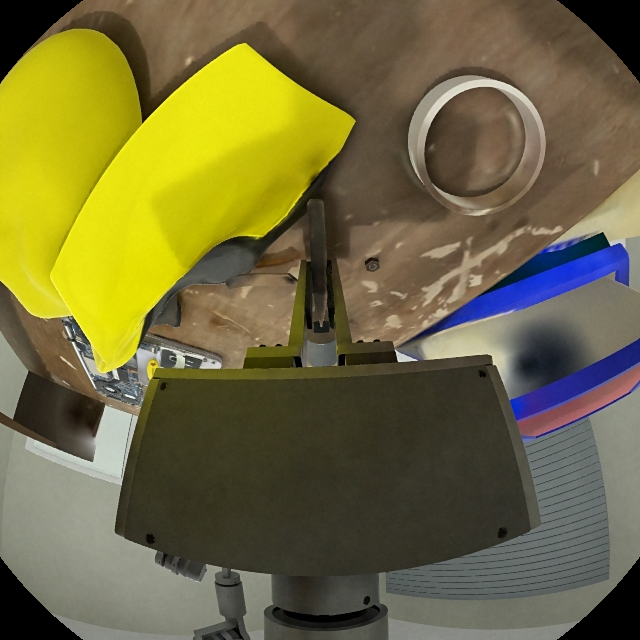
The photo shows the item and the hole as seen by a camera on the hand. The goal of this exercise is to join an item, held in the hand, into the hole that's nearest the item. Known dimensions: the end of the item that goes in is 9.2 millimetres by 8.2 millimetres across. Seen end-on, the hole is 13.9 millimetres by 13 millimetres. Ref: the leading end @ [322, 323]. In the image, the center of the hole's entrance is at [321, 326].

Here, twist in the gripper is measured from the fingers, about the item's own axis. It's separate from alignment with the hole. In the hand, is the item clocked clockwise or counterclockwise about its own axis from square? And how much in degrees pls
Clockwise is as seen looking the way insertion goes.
Clockwise, 11°
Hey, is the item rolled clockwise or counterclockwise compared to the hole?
Clockwise
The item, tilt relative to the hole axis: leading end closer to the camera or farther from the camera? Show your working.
Leading end at [322, 323]
50 mm back along its center line: [319, 274]
If it were straight, that would be at [321, 281]
The difference has a component of 7.7 px farther from the camera
At about 0.99 px/mm, that's 7.7 / 0.99 = 7.8 mm
Its back end leans asin(7.8 / 50) = 9° that way, so its leading end points closer to the camera
=> Closer
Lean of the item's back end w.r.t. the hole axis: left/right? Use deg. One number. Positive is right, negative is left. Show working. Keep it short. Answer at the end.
Leading end at [322, 323]
50 mm back along its center line: [319, 274]
If it were straight, that would be at [321, 281]
The difference has a component of 1.5 px left
At about 1.41 px/mm, that's 1.5 / 1.41 = 1.1 mm
Its back end leans asin(1.1 / 50) = 1° that way, so its leading end points right
=> -1
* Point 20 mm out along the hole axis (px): [321, 312]
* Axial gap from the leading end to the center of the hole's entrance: 5.1 mm
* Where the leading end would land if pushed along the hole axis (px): [322, 326]
